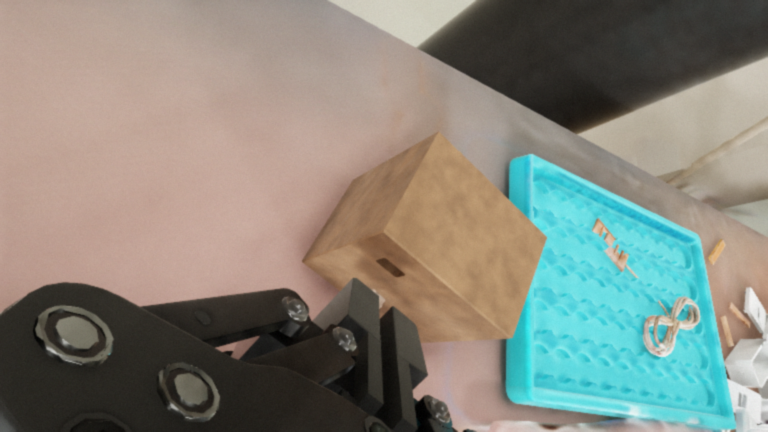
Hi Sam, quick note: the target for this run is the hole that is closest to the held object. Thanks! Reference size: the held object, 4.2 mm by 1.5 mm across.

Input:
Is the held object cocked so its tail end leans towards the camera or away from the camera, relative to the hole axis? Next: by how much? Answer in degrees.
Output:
0°
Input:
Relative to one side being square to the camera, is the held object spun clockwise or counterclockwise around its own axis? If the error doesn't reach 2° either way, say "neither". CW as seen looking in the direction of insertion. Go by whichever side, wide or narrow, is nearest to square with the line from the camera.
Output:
clockwise
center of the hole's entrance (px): (390, 267)
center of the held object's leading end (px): (378, 294)
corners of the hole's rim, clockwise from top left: (374, 260), (384, 257), (406, 275), (395, 277)
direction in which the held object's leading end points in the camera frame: [0.50, -0.70, 0.50]
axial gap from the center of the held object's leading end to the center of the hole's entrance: 7.5 mm
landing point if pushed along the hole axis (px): (392, 268)
